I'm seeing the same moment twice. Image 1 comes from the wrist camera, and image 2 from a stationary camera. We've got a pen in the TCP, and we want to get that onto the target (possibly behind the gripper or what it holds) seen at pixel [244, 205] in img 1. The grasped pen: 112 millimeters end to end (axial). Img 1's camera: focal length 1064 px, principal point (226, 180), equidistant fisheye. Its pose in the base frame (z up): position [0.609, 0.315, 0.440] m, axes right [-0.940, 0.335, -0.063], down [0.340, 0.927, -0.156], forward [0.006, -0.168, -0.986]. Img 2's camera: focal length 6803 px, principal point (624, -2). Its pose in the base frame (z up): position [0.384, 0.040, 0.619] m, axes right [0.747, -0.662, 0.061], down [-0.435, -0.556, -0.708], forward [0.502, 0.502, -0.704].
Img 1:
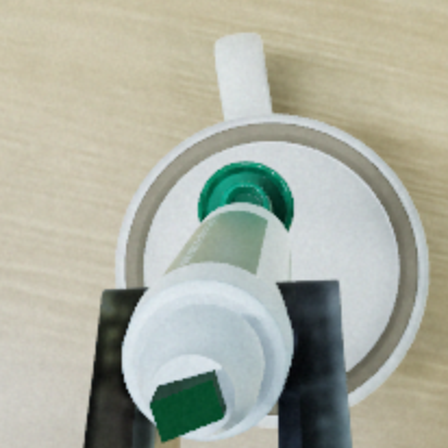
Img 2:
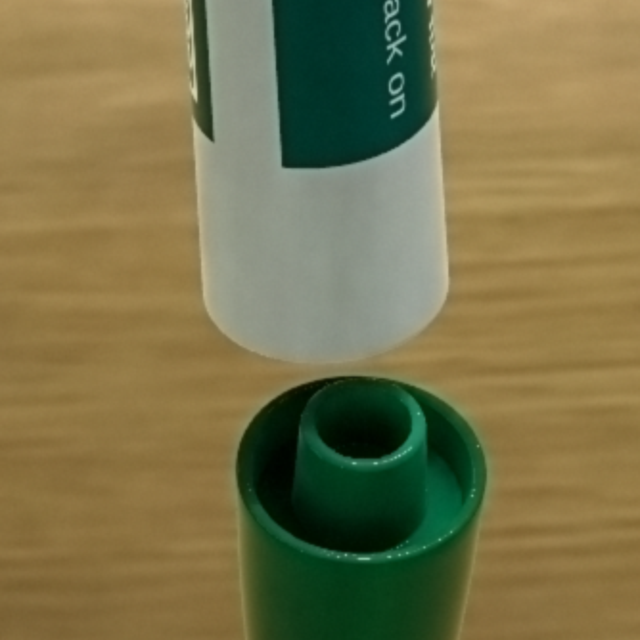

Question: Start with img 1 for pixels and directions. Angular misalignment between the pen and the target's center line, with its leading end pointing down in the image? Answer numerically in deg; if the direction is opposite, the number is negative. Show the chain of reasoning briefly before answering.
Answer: Leading end at (241, 252)
50 mm back along its center line: (227, 294)
If it were straight, that would be at (223, 219)
The difference has a component of 74.5 px down in the image
At about 7.32 px/mm, that's 74.5 / 7.32 = 10.2 mm
Its tail end leans asin(10.2 / 50) = 12° that way, so its leading end points up in the image
=> -12
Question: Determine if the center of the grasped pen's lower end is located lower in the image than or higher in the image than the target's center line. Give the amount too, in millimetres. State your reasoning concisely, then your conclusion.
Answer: Leading end at (241, 252), target at (244, 205)
Gap along the axis ≈ 4.3 mm
Pushed straight on, it lands at (242, 254)
Its miss has a component of 49.3 px down in the image
Scale that way ≈ 5.31 px/mm
Offset = 49.3 / 5.31 = 9.3 mm
=> 9.3 mm lower
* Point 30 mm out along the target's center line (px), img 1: (236, 180)
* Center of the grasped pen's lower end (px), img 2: (326, 293)
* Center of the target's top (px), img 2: (363, 421)
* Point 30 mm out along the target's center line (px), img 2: (377, 140)
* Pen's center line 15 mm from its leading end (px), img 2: (316, 129)
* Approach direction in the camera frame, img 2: [-0.06, 0.71, 0.70]
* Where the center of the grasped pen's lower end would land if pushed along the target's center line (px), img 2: (324, 332)
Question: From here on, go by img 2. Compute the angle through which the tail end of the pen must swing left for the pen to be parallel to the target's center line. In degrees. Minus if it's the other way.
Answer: -5
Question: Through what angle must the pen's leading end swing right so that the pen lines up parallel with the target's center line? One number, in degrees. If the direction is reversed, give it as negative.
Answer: -5
